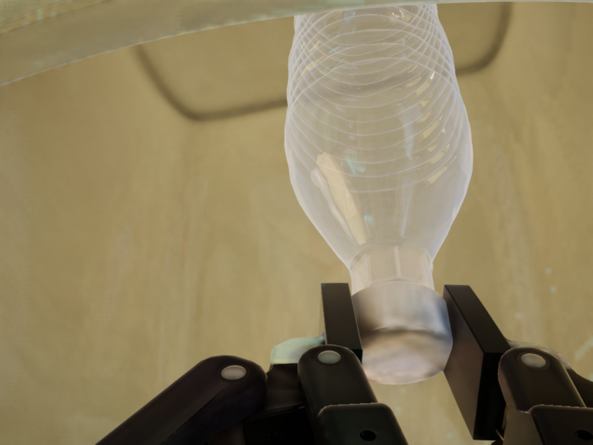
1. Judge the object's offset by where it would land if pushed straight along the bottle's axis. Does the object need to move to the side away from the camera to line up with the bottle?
Yes
